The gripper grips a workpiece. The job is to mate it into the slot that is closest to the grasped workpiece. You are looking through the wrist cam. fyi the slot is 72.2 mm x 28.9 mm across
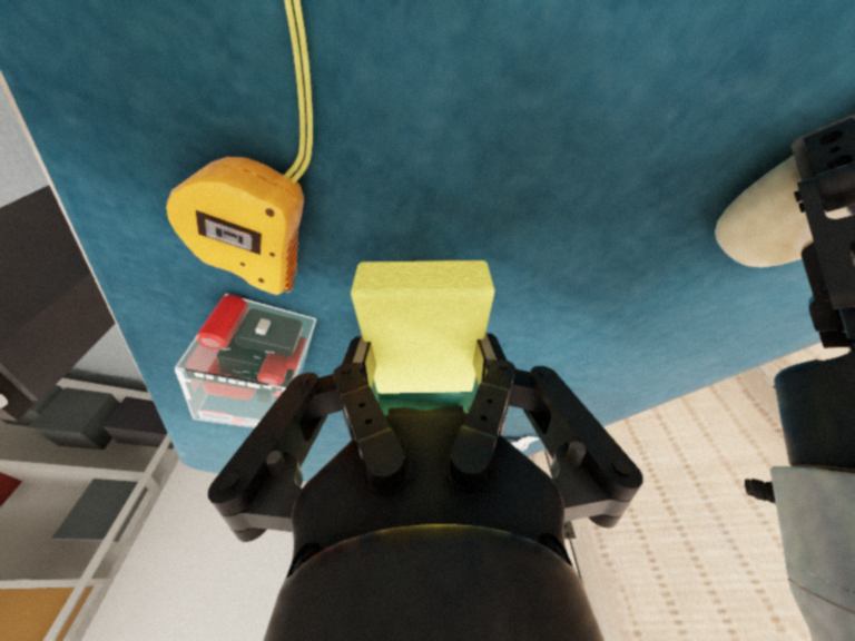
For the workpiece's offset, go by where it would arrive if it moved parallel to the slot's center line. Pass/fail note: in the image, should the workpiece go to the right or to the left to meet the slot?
To the right

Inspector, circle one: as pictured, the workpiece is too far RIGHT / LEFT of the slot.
Left

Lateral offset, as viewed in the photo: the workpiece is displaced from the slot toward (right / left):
Left

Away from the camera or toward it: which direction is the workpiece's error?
Away from the camera.

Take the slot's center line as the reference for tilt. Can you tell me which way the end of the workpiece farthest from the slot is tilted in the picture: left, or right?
Left
